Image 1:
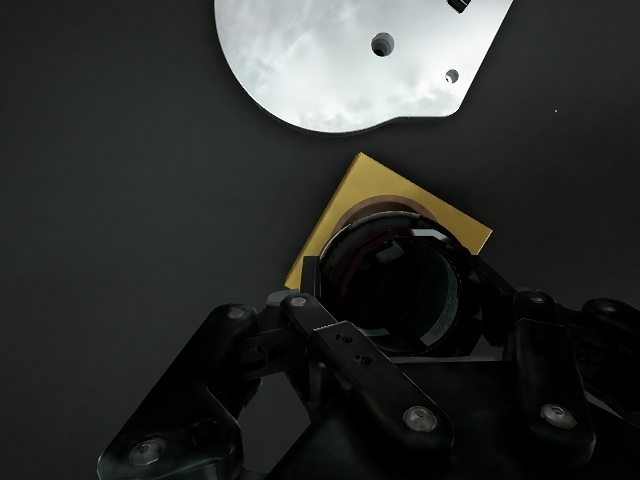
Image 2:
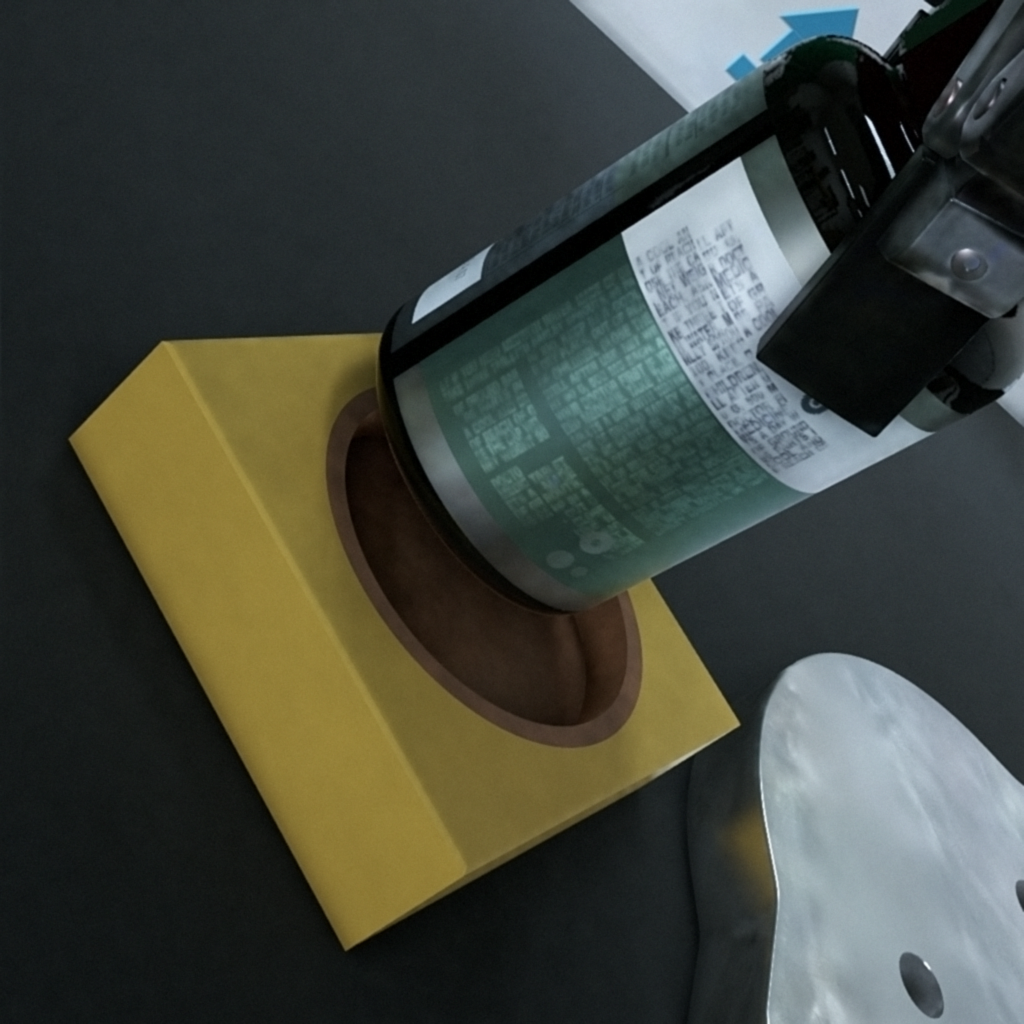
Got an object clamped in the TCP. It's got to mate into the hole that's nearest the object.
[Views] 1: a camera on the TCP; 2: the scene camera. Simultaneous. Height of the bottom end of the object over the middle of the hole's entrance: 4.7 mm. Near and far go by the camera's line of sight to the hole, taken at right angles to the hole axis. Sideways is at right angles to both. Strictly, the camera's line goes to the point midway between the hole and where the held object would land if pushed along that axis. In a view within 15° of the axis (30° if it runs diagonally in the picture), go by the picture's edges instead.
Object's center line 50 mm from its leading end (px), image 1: [380, 282]
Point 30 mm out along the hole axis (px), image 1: [397, 264]
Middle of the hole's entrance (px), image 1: [386, 254]
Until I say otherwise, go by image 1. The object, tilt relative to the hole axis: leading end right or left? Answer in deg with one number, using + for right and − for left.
0
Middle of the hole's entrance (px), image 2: [494, 557]
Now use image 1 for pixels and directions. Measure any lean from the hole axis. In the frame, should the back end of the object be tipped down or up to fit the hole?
down
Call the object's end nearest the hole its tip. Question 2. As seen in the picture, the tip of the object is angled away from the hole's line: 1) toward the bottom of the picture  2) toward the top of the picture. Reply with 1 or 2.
1
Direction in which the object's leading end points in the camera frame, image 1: [-0.01, 0.01, 1.00]
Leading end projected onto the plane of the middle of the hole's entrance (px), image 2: [467, 478]
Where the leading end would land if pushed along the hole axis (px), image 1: [365, 272]
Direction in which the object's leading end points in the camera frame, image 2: [-0.77, 0.43, 0.47]
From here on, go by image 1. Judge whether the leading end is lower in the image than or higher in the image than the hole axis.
Lower
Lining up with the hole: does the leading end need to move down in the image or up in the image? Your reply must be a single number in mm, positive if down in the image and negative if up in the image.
-11.0
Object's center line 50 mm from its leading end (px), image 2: [714, 329]
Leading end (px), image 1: [366, 273]
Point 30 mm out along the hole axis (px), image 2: [613, 464]
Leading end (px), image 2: [484, 464]
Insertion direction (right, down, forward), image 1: [-0.02, -0.14, 0.99]
